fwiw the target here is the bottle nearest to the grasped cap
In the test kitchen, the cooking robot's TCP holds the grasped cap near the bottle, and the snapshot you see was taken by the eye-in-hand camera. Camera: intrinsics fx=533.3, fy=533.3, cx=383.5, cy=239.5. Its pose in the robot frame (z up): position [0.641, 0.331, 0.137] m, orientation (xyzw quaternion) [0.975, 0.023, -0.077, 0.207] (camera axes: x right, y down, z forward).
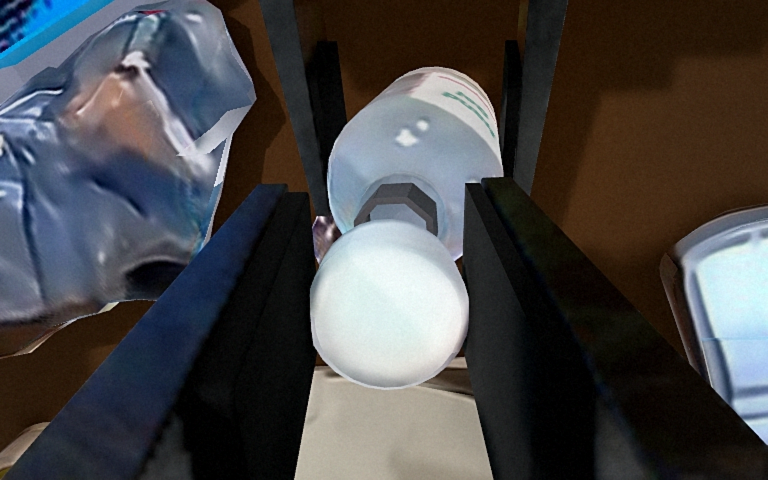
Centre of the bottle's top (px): [394, 235]
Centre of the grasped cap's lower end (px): [388, 289]
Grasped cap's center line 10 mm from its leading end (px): [387, 312]
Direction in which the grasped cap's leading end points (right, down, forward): [0.01, -0.23, 0.97]
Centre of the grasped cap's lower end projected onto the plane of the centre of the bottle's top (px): [408, 224]
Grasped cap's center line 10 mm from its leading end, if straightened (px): [376, 324]
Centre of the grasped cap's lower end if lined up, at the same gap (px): [370, 302]
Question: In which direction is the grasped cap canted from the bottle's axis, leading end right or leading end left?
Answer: Left
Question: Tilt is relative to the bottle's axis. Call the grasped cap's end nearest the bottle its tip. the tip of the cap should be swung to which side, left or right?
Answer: right
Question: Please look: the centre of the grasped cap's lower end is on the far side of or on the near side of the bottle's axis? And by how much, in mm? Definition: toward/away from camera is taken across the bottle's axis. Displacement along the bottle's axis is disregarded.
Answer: Near side, 3 mm
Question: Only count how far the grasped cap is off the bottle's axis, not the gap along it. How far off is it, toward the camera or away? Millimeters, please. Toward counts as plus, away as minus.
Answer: +3 mm
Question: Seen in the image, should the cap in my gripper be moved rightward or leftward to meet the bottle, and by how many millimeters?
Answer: Leftward, 2 mm
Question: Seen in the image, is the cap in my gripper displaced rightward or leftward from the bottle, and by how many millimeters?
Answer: Rightward, 2 mm
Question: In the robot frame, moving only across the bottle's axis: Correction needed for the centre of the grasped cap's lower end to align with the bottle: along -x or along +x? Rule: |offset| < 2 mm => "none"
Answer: -x
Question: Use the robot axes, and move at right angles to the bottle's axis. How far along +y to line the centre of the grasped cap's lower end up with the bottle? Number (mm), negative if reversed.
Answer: -3
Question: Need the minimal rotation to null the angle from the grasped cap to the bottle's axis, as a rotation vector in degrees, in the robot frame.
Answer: [11, -8, 0]
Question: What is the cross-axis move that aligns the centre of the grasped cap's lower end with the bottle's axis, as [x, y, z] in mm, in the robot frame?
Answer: [-2.8, -2.7, 0.0]
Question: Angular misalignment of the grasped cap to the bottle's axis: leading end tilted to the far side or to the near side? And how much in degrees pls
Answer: Far side, 12.9 degrees
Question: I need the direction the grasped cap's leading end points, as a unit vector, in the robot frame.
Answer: [-0.14, -0.19, -0.97]
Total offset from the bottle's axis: 4 mm
